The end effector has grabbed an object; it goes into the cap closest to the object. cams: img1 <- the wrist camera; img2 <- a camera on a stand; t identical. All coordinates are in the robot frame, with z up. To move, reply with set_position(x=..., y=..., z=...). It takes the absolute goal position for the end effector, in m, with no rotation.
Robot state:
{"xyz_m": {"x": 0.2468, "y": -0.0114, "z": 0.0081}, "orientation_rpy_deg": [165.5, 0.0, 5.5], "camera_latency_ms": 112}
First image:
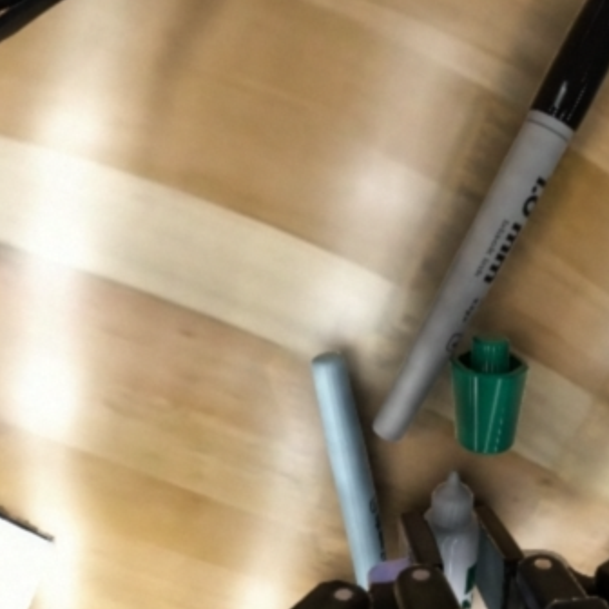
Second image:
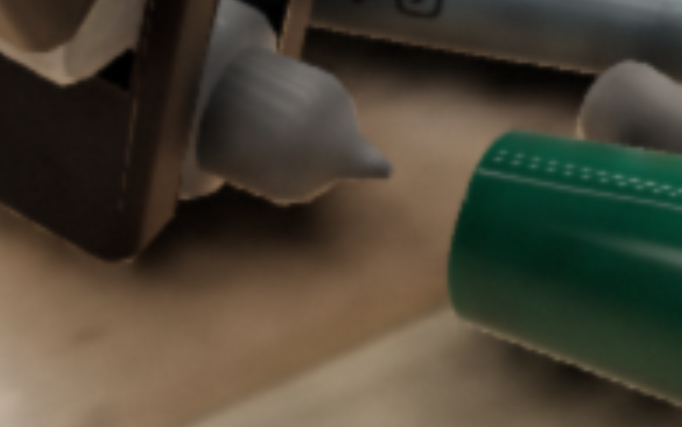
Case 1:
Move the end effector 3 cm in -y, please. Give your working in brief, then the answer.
Now at {"x": 0.2468, "y": -0.0114, "z": 0.0081}
Move by {"x": 0.0000, "y": -0.0300, "z": 0.0000}
x: 0.2468 + 0.0000 = 0.2468
y: -0.0114 - 0.0300 = -0.0414
z: 0.0081 + 0.0000 = 0.0081
Final answer: set_position(x=0.2468, y=-0.0414, z=0.0081)
